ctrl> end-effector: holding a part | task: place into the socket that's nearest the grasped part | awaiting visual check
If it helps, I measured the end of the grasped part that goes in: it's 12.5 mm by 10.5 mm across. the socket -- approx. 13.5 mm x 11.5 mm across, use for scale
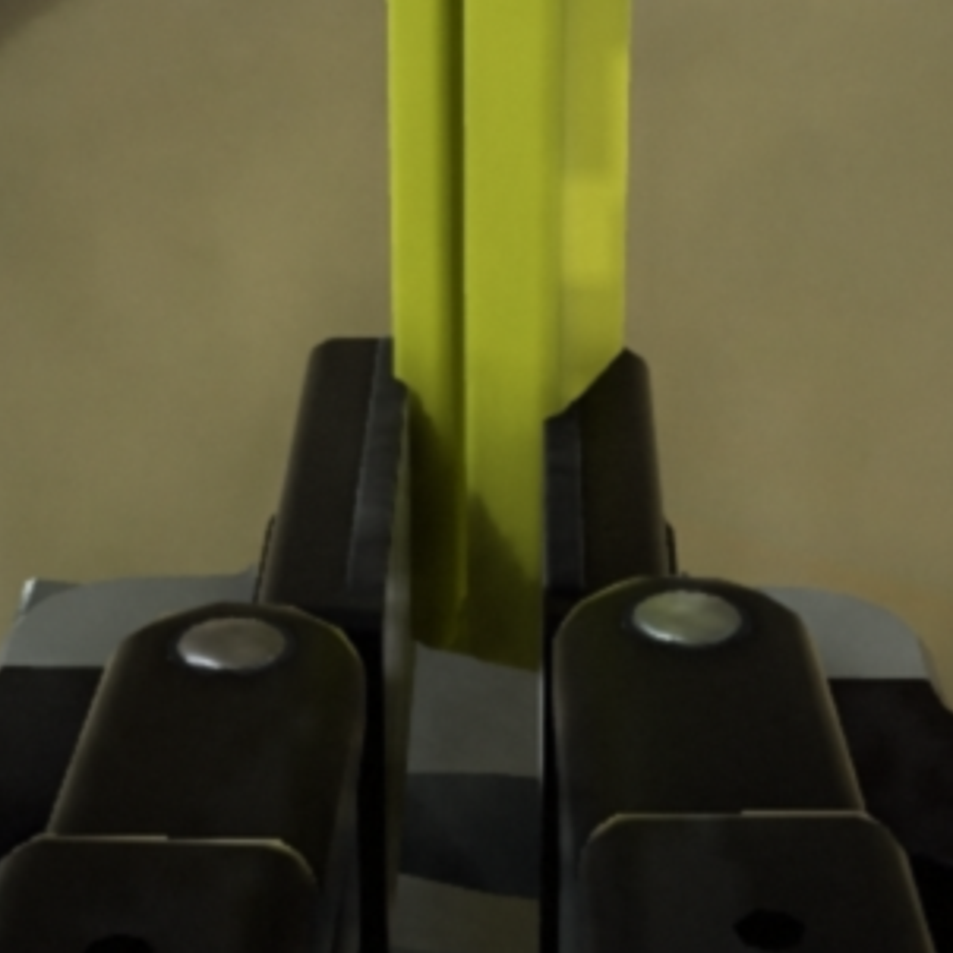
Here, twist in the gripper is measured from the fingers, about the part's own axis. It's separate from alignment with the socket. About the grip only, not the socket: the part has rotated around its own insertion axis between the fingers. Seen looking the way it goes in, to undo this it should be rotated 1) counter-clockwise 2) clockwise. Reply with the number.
1
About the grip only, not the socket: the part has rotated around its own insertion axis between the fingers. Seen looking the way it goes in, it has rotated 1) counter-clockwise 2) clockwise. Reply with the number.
2
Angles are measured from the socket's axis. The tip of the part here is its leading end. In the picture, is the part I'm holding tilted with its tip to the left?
No
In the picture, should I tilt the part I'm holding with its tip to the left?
Yes
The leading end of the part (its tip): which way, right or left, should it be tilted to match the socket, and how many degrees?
Left, 7.3°
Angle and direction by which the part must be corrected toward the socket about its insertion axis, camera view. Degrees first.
21.0° counterclockwise
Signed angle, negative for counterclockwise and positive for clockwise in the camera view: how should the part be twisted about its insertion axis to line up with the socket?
-21.0°
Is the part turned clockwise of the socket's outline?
Yes.
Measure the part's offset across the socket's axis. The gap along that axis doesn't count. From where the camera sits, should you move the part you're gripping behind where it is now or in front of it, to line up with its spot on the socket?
In front
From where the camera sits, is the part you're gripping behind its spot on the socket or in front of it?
Behind
